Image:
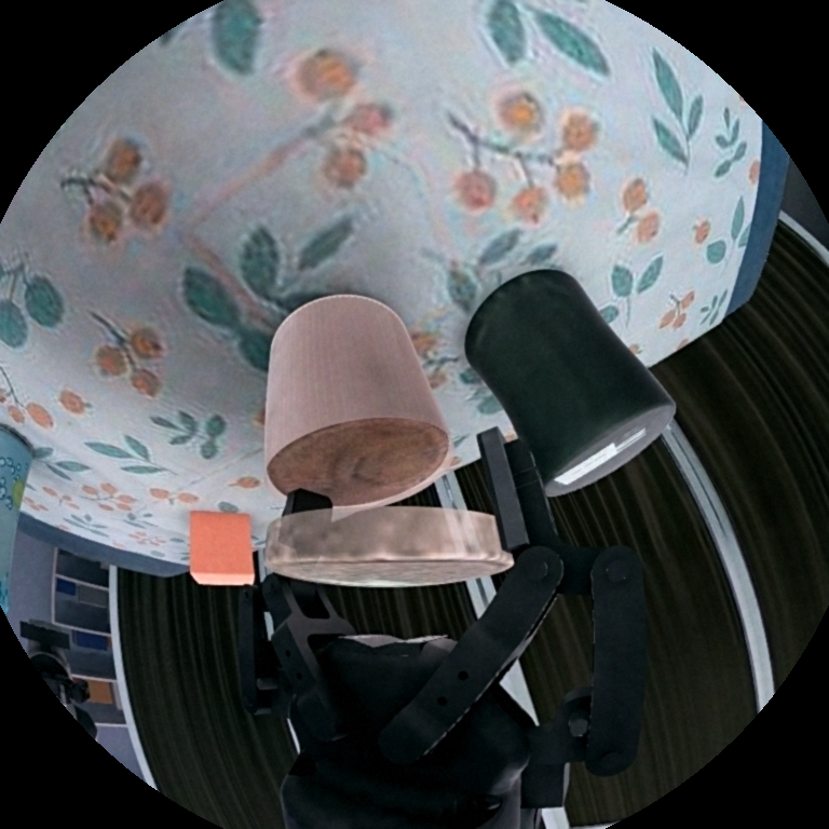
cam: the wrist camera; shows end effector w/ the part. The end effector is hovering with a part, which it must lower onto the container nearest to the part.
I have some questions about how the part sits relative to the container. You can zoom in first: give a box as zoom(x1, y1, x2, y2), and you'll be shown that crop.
zoom(180, 240, 610, 670)
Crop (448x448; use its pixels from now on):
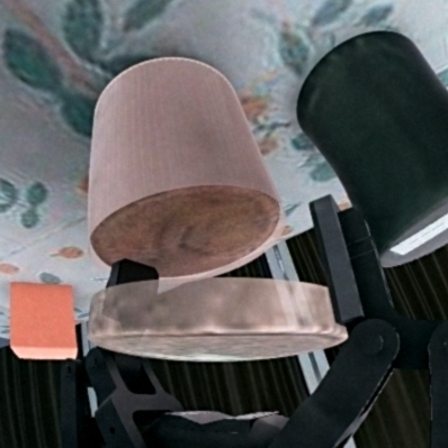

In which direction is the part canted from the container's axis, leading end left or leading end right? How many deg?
Right, 12 degrees

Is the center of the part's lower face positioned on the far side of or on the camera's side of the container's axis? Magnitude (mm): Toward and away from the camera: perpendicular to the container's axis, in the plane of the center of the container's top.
Camera's side, 7.6 mm

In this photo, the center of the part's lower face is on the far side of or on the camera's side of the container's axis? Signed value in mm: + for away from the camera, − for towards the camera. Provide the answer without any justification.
-7.6

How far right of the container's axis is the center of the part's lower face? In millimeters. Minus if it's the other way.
4.2

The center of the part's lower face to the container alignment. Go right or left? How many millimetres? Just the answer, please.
Left, 4.2 mm
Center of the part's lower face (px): (217, 316)
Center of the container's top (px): (188, 241)
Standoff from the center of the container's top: 33.4 mm
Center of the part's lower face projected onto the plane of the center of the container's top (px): (197, 230)
